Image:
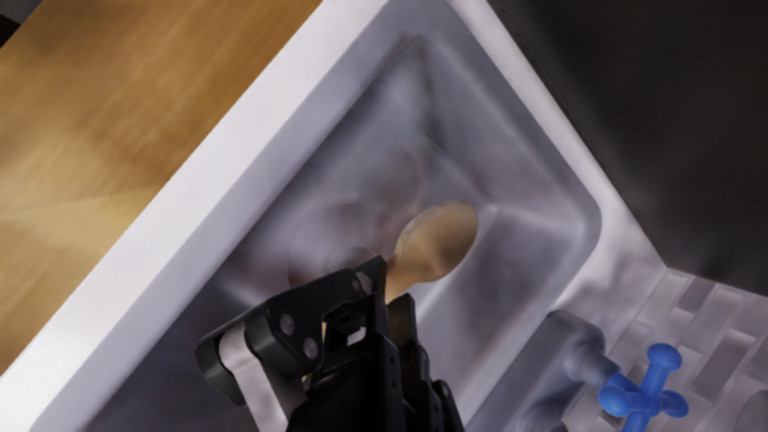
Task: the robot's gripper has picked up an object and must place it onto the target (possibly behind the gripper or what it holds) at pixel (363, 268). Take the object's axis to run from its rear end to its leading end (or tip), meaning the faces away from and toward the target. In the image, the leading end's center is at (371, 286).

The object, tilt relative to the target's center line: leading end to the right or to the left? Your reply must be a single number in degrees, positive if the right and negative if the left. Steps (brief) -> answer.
Leading end at (371, 286)
10 mm back along its center line: (376, 293)
If it were straight, that would be at (376, 293)
The difference has a component of 0.4 px to the left
At about 1.68 px/mm, that's 0.4 / 1.68 = 0.2 mm
Its rear end leans asin(0.2 / 10) = 1° that way, so its leading end points to the right
Final answer: +1
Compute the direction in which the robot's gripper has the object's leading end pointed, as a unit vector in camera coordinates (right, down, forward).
[-0.31, -0.19, 0.93]
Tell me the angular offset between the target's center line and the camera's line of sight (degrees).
26°
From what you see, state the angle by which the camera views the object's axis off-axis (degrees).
29°
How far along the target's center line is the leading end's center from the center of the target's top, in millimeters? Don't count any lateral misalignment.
34.4 mm
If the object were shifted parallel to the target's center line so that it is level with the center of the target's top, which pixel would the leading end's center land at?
(356, 267)
